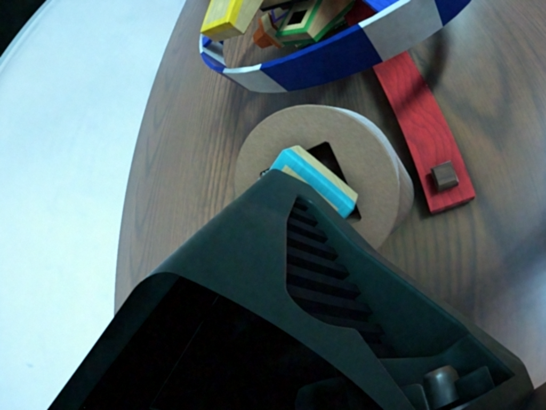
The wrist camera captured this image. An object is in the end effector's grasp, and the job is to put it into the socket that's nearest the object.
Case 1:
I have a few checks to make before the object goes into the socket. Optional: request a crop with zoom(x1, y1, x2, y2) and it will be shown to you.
zoom(230, 100, 400, 270)
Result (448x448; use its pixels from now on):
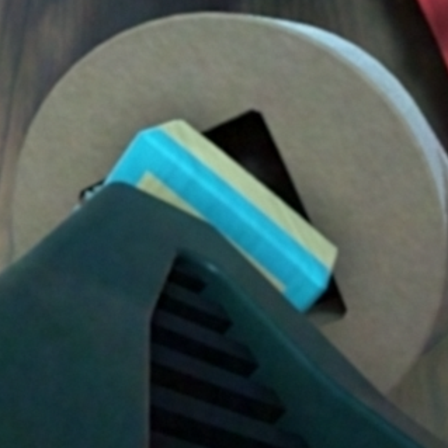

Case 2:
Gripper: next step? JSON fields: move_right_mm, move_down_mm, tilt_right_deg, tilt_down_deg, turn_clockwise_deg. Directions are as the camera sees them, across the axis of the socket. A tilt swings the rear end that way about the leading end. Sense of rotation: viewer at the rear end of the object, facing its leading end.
{"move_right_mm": 0.1, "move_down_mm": 0.1, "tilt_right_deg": -2, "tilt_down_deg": 0, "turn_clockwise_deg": 27}
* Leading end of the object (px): (200, 257)
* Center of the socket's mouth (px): (207, 251)
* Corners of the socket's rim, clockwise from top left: (75, 193), (258, 105), (350, 316), (162, 376)
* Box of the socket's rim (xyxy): [75, 105, 350, 376]
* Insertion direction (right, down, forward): [0.43, -0.30, 0.85]
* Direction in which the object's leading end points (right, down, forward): [0.40, -0.31, 0.86]
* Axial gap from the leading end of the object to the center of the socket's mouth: 4 mm
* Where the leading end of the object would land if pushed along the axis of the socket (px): (207, 251)
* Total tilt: 2°
